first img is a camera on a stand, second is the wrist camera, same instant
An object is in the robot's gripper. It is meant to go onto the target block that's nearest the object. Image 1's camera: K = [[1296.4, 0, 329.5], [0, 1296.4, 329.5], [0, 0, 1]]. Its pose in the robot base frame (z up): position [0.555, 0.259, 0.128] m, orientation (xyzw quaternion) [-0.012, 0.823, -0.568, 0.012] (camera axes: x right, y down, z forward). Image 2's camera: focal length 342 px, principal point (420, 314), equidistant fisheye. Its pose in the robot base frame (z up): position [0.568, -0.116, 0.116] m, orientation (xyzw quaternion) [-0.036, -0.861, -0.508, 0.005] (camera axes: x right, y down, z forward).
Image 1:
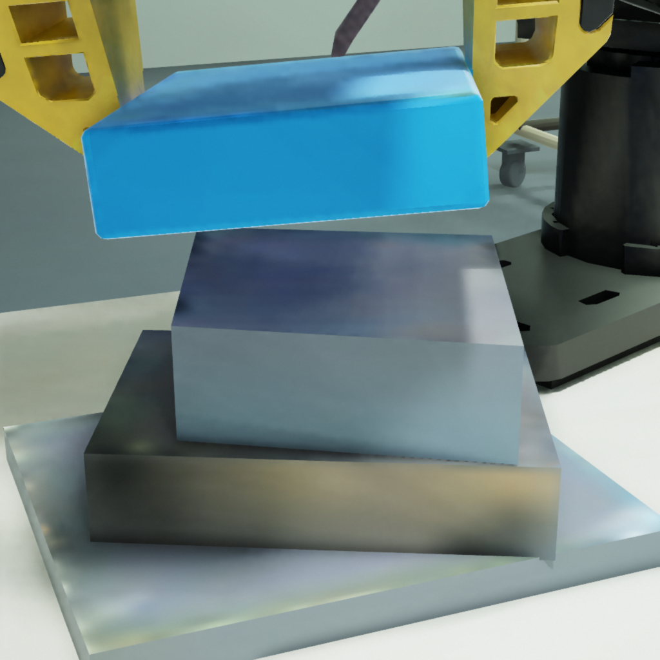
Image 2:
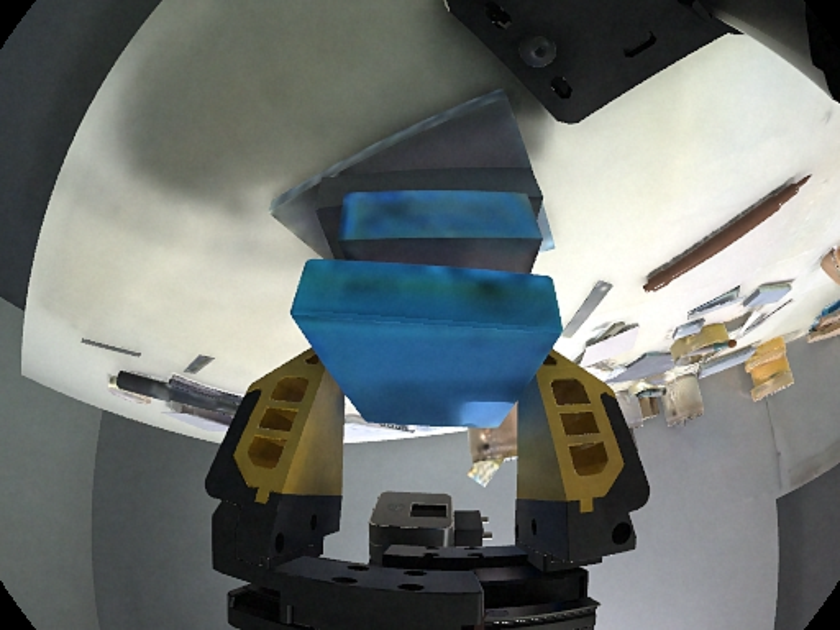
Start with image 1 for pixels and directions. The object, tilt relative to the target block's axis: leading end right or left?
right
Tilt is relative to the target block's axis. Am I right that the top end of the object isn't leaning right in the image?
Yes
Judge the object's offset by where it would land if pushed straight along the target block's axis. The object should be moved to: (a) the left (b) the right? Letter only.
b
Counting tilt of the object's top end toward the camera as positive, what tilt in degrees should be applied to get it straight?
4°
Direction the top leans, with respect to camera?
Away from the camera.
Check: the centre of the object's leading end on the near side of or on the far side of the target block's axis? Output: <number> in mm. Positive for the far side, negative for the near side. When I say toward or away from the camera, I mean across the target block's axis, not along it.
-0.1
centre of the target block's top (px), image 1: (340, 278)
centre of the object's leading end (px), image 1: (306, 174)
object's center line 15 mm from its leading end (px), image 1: (298, 100)
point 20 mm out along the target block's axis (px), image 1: (339, 184)
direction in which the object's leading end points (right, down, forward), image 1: [0.10, 0.95, 0.28]
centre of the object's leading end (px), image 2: (431, 346)
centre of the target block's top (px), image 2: (444, 295)
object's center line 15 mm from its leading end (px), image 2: (429, 383)
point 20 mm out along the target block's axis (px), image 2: (448, 339)
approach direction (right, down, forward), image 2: [-0.05, -0.87, 0.48]
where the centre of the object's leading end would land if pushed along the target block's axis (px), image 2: (427, 296)
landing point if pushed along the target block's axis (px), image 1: (308, 278)
